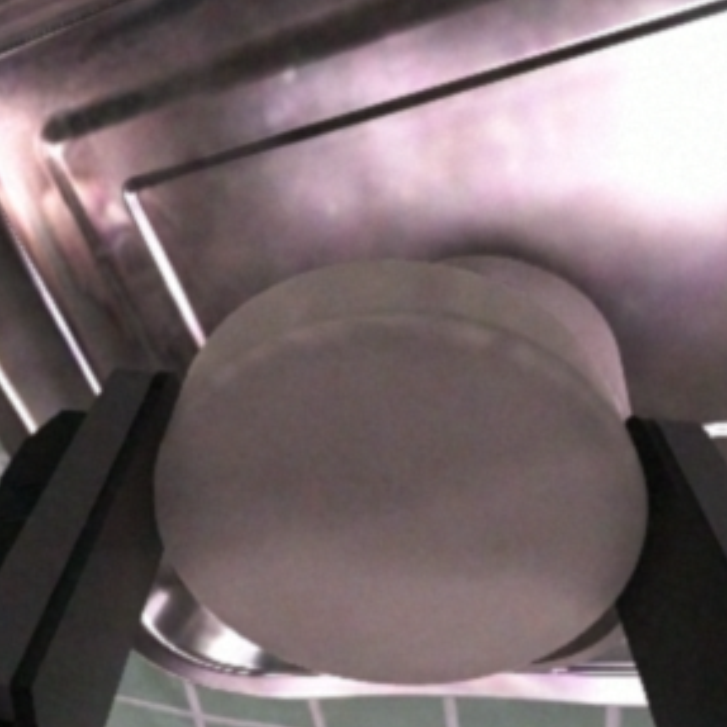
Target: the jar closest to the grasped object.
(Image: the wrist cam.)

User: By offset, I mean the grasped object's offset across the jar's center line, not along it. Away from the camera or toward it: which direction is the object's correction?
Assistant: Away from the camera.

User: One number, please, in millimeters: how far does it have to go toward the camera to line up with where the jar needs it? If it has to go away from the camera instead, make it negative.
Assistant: -21.5 mm

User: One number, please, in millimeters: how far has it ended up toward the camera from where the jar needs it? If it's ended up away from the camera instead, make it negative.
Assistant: +21.5 mm

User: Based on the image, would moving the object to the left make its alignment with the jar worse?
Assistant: Yes

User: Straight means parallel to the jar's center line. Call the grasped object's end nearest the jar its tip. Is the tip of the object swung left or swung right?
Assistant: It's swung left.
